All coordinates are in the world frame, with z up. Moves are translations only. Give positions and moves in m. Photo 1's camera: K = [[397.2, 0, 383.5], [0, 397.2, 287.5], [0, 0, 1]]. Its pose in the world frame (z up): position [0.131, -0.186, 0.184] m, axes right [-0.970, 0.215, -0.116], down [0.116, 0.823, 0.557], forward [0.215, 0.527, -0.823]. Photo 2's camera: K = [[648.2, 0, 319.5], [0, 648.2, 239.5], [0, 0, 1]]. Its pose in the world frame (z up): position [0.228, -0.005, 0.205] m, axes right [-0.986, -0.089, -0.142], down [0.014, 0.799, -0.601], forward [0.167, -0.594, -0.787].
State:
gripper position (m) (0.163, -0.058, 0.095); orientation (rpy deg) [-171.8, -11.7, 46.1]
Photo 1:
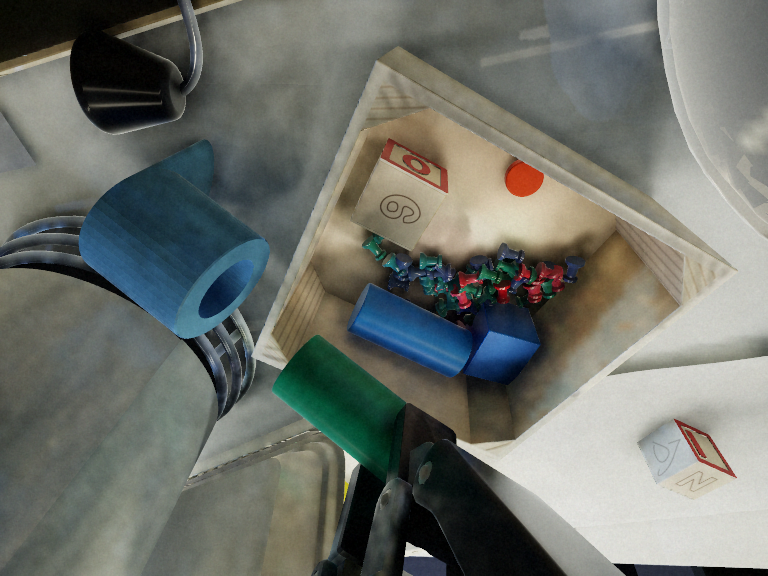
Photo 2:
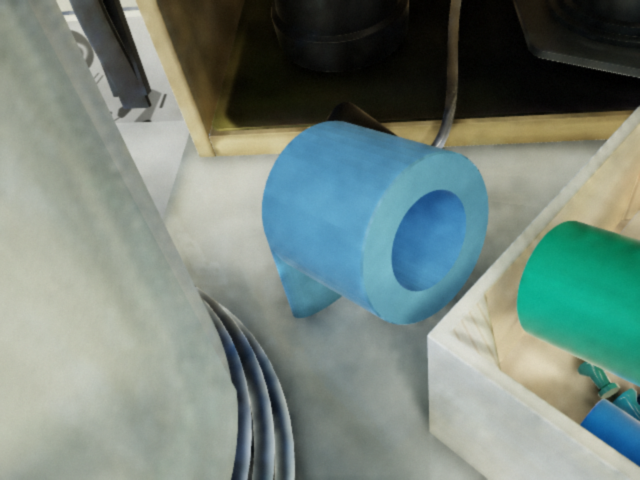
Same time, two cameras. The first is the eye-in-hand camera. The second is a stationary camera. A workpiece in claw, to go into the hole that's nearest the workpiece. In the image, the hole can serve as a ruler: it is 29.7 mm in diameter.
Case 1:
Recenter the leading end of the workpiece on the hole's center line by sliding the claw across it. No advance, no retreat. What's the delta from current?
(-0.002, 0.000, -0.007)
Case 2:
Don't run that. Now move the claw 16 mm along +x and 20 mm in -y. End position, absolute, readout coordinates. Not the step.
(0.179, -0.078, 0.095)
